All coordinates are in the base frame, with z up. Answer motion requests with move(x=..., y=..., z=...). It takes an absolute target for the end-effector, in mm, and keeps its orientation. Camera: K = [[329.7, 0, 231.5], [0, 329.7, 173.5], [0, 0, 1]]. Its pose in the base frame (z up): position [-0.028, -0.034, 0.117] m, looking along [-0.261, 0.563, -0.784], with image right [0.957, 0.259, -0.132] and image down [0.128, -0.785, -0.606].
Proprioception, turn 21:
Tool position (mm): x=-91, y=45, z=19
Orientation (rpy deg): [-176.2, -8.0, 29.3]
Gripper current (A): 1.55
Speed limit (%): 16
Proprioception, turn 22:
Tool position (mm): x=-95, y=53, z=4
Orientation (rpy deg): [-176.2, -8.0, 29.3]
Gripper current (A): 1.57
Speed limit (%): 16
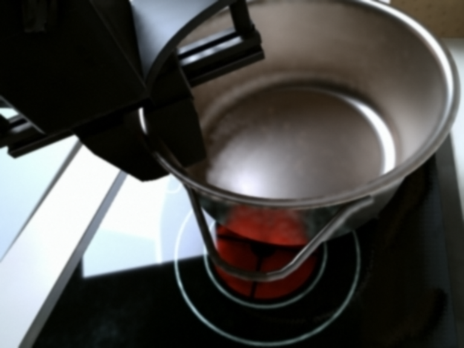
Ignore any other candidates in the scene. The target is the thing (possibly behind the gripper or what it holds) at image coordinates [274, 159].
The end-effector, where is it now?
x=-95, y=53, z=4

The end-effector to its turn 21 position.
move(x=-91, y=45, z=19)

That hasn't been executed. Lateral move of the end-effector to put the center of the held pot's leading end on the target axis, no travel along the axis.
move(x=-105, y=64, z=4)

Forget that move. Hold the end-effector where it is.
move(x=-95, y=53, z=4)
